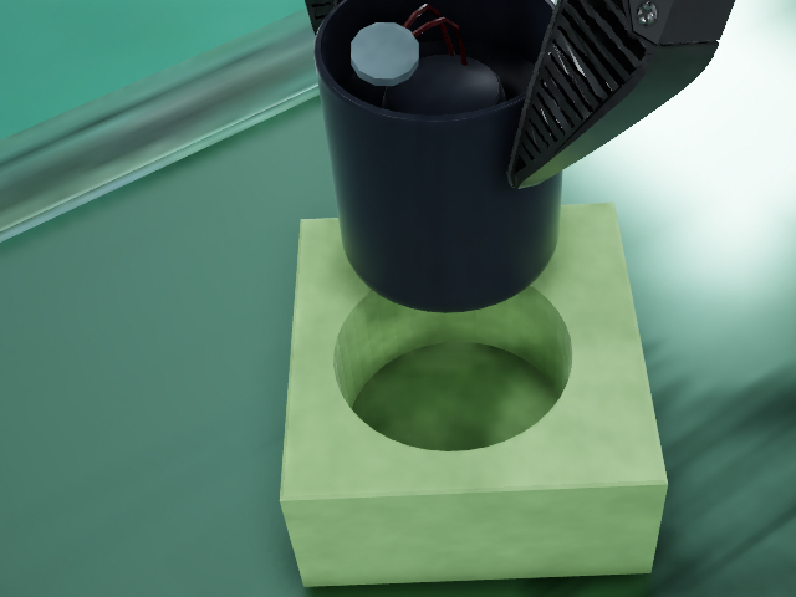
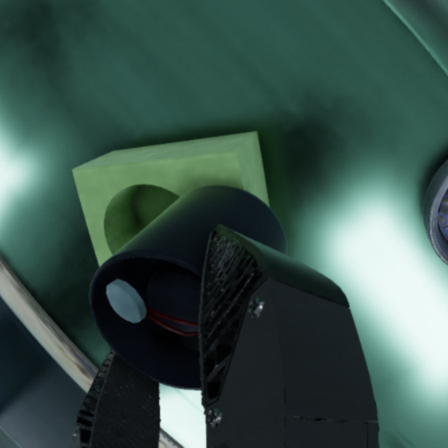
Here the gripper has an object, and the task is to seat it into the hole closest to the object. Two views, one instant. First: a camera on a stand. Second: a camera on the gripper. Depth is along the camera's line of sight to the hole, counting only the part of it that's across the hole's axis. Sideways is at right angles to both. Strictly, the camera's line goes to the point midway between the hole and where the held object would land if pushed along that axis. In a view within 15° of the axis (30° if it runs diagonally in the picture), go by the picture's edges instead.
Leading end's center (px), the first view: (450, 234)
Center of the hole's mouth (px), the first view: (452, 351)
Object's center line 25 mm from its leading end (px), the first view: (447, 170)
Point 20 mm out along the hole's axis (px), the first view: (449, 302)
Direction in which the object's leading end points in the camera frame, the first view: [0.07, 0.66, 0.75]
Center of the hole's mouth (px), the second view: (153, 240)
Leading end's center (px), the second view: (224, 243)
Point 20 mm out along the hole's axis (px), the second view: (135, 257)
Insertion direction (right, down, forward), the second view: [0.40, -0.22, 0.89]
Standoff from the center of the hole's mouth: 2.8 mm
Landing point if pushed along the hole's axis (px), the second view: (226, 240)
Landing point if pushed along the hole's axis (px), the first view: (450, 241)
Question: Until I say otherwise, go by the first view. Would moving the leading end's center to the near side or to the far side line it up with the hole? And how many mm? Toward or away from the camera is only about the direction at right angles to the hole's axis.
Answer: 41.4 mm to the near side
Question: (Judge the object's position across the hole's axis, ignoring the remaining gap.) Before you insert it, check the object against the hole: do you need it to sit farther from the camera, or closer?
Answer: Closer
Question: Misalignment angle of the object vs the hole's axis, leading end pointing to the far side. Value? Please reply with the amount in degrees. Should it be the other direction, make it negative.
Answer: 0
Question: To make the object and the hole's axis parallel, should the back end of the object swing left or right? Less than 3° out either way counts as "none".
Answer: none
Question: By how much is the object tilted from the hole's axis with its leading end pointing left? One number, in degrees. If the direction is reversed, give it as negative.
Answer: 0
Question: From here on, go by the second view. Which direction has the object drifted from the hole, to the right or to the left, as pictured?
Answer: It has drifted to the right.
